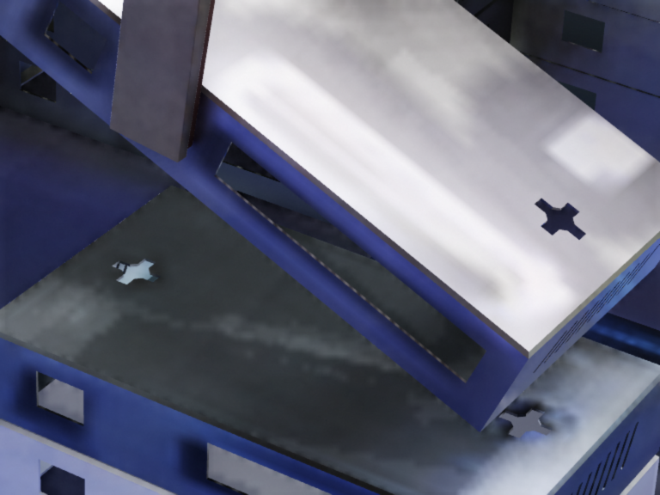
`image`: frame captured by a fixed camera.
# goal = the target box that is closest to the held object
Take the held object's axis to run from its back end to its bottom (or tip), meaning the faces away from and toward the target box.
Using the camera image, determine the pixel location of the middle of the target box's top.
(322, 345)

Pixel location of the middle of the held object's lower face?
(322, 142)

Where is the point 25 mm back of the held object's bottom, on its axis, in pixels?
(359, 73)

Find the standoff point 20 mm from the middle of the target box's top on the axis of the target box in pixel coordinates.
(325, 283)

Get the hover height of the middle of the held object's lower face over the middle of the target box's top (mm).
66.4 mm

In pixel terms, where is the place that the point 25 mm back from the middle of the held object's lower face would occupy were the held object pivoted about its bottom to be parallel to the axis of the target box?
(326, 55)

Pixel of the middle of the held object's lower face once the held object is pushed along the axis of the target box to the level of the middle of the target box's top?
(311, 357)

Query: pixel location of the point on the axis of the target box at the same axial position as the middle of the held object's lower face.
(332, 131)

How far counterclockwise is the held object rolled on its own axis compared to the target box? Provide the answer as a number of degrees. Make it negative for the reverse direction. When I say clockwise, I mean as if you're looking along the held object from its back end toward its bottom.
-1

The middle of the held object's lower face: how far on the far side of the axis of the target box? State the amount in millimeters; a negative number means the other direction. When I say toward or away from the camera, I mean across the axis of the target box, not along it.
-6.1

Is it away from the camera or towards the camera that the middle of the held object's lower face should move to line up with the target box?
Away

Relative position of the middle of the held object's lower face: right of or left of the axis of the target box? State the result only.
Left

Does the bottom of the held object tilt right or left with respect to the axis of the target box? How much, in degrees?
Left, 20°

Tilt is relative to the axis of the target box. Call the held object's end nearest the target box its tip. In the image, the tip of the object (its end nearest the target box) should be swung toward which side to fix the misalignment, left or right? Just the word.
right

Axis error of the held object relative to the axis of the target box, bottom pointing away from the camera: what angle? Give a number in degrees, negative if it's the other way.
11

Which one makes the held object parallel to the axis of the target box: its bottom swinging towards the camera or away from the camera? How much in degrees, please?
Towards, 11°

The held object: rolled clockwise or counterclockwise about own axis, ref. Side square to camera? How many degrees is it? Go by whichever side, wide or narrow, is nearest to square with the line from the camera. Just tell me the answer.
Clockwise, 17°
